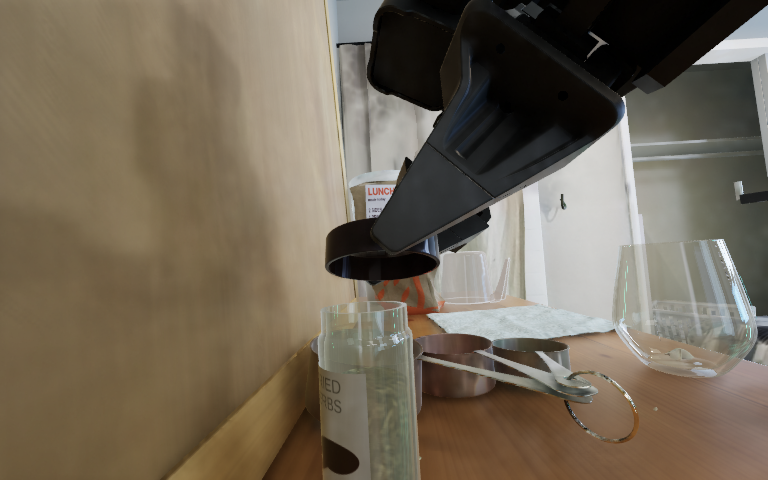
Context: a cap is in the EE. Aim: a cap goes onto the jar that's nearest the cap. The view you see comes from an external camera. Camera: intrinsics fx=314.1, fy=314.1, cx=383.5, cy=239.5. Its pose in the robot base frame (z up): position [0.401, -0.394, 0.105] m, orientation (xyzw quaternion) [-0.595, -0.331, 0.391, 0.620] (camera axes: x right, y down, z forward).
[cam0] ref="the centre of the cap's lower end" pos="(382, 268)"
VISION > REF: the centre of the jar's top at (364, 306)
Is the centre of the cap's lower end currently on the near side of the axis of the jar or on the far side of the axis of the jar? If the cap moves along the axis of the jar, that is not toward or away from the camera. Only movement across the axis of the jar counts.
Near side
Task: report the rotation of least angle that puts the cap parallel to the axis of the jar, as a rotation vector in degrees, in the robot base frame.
[8, 14, 0]
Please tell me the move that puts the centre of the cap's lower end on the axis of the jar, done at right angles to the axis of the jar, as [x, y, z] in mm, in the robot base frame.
[-21.3, 1.0, 0.0]
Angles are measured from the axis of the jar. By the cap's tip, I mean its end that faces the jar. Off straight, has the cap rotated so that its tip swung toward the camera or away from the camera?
Toward the camera
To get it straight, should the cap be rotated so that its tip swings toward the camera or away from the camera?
Away from the camera
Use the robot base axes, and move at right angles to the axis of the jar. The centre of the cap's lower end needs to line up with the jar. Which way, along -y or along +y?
+y
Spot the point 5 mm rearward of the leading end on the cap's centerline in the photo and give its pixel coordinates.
(382, 255)
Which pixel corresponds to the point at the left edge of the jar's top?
(320, 309)
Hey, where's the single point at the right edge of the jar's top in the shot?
(406, 303)
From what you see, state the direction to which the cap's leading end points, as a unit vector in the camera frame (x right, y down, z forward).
[0.04, 0.94, -0.35]
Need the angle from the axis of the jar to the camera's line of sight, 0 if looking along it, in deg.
82.5°
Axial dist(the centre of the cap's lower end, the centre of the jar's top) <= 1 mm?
No
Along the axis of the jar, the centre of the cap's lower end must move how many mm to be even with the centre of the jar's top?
17 mm
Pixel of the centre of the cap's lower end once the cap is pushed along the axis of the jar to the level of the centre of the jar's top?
(385, 312)
